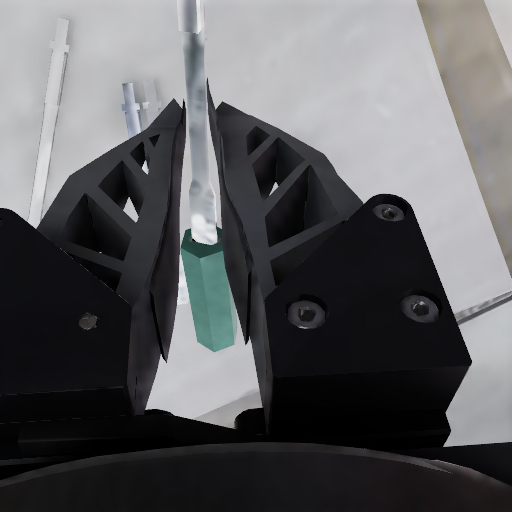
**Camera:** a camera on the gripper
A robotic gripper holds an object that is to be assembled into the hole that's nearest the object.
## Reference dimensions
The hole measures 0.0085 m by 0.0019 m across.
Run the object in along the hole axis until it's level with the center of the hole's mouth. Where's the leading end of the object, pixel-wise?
[205, 249]
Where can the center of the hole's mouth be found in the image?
[204, 239]
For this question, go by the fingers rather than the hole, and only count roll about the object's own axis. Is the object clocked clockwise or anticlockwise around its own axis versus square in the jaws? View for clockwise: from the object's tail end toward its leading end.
clockwise
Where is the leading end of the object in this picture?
[204, 242]
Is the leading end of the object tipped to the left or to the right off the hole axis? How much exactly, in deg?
3° left
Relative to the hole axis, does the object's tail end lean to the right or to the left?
right
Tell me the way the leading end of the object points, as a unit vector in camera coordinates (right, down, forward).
[-0.02, 0.70, 0.71]
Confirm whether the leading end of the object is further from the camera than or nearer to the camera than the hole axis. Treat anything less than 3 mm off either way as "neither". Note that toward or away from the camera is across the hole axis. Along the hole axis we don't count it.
nearer
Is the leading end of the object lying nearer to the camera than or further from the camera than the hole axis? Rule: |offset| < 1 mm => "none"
nearer
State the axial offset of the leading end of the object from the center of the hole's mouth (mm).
3.1
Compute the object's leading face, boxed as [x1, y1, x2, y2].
[192, 238, 217, 246]
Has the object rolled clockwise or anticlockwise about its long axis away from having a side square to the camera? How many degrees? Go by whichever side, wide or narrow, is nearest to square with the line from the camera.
22° clockwise
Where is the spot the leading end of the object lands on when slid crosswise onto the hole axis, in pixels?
[203, 232]
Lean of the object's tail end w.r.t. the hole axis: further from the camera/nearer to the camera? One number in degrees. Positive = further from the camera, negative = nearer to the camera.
+1
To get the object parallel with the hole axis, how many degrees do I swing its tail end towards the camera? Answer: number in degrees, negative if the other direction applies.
+1
